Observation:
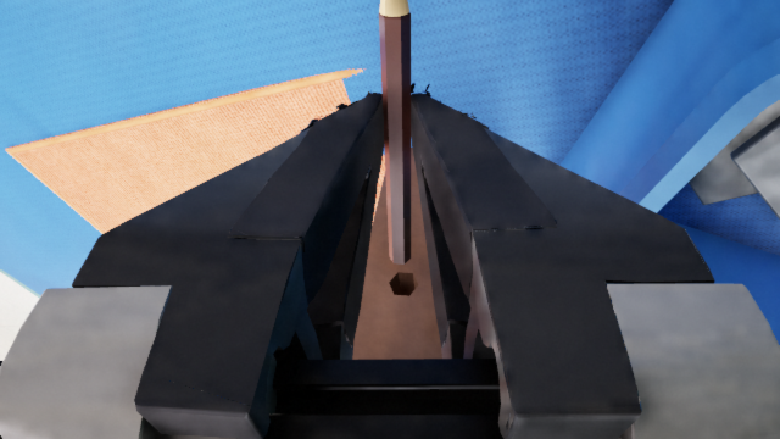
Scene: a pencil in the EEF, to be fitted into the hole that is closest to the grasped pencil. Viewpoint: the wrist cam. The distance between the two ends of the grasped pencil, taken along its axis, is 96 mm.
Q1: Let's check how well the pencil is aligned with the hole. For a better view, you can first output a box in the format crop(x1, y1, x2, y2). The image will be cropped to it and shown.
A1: crop(340, 180, 480, 320)
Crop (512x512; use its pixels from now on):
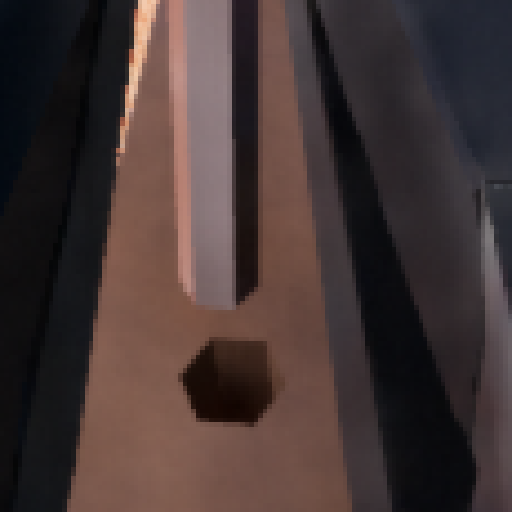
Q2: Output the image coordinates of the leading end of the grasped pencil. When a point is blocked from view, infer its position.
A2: (219, 285)
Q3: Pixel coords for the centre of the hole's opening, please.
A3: (232, 380)
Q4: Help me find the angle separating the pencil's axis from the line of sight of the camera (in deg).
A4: 43.2°
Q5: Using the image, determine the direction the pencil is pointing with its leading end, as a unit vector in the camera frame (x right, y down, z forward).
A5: [0.02, 0.74, 0.67]
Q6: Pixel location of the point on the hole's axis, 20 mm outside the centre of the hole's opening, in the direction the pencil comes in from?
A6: (212, 248)
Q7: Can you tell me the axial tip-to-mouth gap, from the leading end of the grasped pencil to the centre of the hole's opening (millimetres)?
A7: 14.6 mm
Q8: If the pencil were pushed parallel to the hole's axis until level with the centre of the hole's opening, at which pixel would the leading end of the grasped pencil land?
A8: (233, 379)
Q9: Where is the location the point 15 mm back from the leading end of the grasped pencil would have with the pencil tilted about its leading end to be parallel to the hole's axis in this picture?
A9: (202, 173)
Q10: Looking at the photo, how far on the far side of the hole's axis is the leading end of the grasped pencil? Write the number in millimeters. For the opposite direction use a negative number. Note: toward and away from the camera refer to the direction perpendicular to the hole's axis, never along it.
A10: 0.2
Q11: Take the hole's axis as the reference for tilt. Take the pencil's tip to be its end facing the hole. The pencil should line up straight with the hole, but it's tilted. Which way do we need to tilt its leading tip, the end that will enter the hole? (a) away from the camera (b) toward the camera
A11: a
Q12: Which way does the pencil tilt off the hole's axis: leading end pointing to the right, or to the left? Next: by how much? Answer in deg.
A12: Left, 5.5°
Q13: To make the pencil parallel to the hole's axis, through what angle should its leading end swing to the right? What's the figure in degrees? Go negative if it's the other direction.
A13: 5.5
